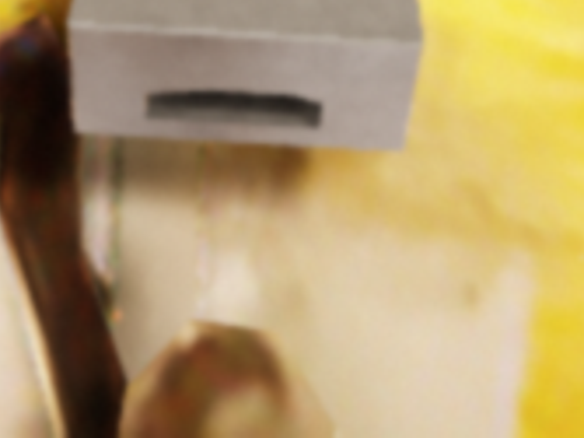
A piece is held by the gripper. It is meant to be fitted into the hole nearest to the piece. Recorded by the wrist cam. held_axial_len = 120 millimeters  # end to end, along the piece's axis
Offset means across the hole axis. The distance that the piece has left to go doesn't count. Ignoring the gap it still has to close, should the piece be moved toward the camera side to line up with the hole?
No
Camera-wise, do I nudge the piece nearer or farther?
farther
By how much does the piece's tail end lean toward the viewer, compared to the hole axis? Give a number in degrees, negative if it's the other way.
+22.4
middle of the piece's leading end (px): (229, 331)
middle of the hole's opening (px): (233, 107)
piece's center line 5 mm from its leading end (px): (227, 379)
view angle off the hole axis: 54.4 deg
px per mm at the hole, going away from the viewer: 6.0
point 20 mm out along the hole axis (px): (221, 306)
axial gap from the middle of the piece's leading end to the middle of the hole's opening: 22.5 mm
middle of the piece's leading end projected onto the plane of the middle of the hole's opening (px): (241, 102)
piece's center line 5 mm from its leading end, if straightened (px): (226, 396)
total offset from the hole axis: 1.2 mm
